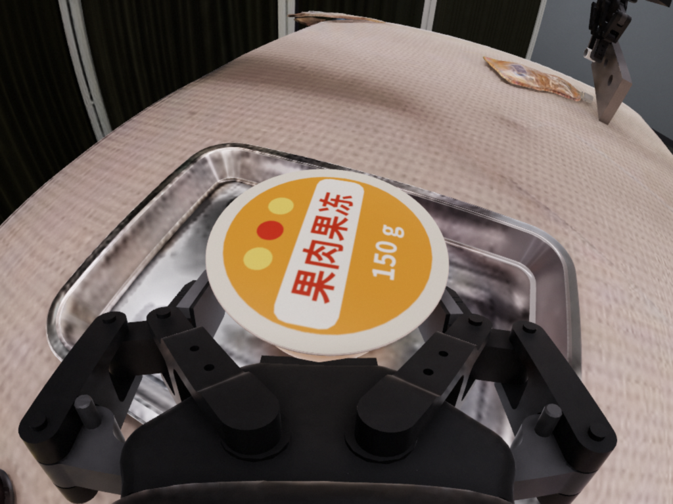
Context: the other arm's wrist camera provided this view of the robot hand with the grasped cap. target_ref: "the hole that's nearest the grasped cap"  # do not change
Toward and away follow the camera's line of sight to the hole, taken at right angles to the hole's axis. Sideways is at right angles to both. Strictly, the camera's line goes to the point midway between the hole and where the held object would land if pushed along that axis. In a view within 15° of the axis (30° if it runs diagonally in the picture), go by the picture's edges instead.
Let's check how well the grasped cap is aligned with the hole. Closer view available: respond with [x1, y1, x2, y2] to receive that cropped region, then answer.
[540, 0, 640, 100]
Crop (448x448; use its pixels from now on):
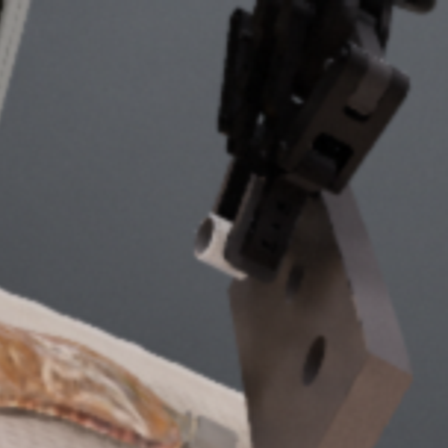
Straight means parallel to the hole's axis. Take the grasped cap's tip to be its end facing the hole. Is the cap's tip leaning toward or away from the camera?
It's leaning away from the camera.
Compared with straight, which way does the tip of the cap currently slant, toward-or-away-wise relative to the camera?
Away from the camera
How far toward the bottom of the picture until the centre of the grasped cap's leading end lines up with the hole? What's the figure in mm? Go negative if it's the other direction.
0
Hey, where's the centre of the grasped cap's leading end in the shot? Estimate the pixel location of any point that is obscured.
(249, 258)
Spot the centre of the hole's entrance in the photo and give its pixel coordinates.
(294, 279)
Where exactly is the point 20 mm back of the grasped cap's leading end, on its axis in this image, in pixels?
(205, 236)
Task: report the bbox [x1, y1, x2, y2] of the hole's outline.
[284, 256, 304, 303]
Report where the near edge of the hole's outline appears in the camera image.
(301, 283)
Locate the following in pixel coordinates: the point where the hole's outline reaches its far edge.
(288, 276)
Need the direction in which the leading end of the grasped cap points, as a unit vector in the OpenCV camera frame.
[0.95, 0.29, -0.13]
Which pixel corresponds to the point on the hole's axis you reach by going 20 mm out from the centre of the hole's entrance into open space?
(249, 257)
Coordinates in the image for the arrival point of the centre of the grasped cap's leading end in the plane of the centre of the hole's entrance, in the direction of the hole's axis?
(294, 280)
